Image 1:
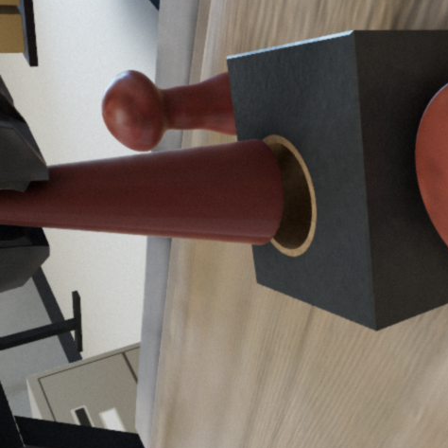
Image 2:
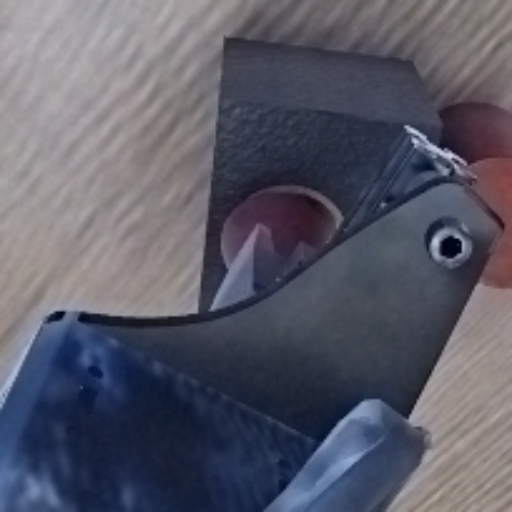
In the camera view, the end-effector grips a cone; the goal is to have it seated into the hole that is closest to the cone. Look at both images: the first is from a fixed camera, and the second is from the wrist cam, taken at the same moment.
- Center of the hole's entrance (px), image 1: (281, 197)
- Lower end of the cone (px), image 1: (258, 192)
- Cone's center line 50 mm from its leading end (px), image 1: (20, 197)
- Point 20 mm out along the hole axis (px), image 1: (203, 212)
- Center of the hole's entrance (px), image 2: (287, 240)
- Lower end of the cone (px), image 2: (274, 242)
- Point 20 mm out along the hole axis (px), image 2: (290, 282)
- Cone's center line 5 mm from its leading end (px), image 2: (275, 249)
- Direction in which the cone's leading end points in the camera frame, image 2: [-0.11, -0.33, 0.94]
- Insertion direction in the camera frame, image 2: [-0.10, -0.46, 0.88]
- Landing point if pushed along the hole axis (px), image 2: (274, 233)
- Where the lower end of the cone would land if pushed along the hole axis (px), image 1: (273, 189)

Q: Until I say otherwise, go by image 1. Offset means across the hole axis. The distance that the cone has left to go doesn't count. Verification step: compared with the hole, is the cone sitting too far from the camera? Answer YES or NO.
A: YES

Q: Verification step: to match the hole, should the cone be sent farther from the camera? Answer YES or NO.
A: NO

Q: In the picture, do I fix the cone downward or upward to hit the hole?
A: Fix it downward in the picture.

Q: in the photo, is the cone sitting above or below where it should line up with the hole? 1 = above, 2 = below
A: 1

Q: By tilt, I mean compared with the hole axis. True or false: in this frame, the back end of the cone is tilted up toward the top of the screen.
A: True

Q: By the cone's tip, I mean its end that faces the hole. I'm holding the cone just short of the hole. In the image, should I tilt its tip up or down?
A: Up
